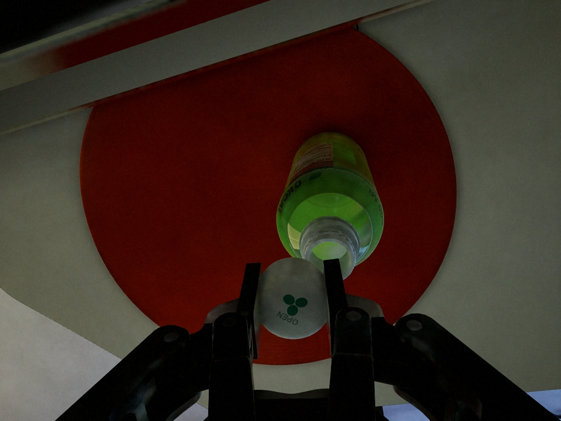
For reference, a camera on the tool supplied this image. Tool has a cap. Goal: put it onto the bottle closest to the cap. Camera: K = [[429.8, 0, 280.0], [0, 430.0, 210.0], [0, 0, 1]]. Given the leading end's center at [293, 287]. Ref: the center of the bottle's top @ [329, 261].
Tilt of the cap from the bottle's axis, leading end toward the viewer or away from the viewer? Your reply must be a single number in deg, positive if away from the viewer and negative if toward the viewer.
+1
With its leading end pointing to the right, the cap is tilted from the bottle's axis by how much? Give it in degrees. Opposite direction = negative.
-5
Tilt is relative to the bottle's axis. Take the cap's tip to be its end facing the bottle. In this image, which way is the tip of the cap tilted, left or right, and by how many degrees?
Left, 5 degrees
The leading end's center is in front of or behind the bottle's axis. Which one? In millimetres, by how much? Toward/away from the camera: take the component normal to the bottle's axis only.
Behind, 1 mm
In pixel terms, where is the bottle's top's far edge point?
[327, 283]
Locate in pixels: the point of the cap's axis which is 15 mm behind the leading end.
[293, 305]
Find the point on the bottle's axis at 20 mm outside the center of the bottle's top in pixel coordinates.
[329, 280]
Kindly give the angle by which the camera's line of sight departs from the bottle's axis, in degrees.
26°
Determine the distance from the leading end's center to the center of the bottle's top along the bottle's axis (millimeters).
28 mm
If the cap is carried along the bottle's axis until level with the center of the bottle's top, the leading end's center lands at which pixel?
[297, 260]
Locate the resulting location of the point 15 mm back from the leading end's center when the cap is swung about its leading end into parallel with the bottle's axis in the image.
[290, 306]
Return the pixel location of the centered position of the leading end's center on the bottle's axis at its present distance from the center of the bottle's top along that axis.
[329, 289]
